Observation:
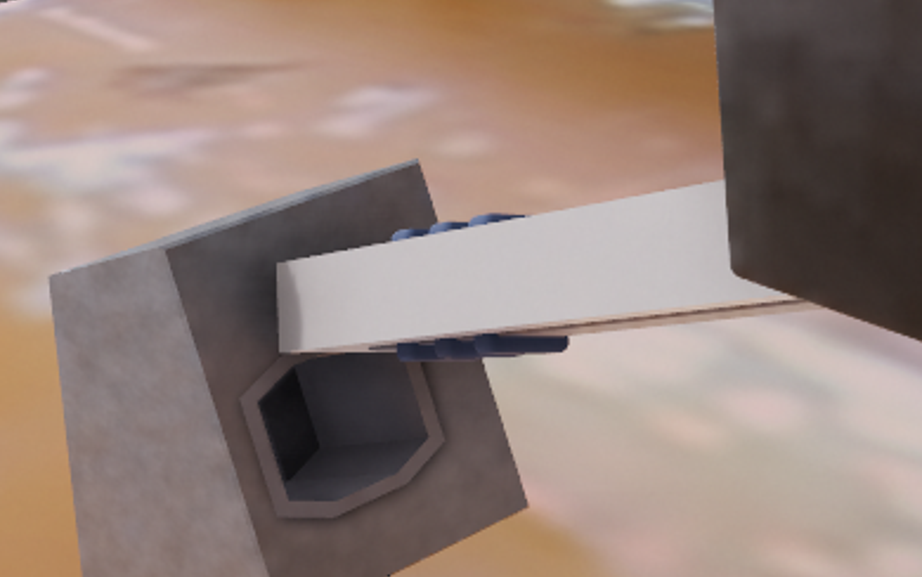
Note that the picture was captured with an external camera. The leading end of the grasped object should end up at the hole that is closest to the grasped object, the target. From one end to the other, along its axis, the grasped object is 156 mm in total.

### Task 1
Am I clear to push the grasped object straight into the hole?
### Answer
No. Swing the grasped object's rear end 2° farther from the camera, pivoting on its leading end. Move the grasped object 12.5 mm down in the image and 2.1 mm closer to the camera. Then slide it straight in.
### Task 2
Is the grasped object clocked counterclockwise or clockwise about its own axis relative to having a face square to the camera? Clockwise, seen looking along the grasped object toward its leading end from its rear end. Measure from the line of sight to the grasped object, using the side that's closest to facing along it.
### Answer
Clockwise
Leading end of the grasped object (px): [349, 308]
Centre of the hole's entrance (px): [345, 420]
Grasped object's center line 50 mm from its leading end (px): [634, 267]
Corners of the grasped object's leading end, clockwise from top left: [276, 263], [415, 266], [419, 351], [279, 352]
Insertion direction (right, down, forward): [-0.56, 0.18, 0.81]
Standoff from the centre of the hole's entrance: 1.1 mm
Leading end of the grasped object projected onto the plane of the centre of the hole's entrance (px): [343, 309]
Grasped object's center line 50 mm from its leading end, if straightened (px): [649, 251]
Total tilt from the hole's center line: 3°
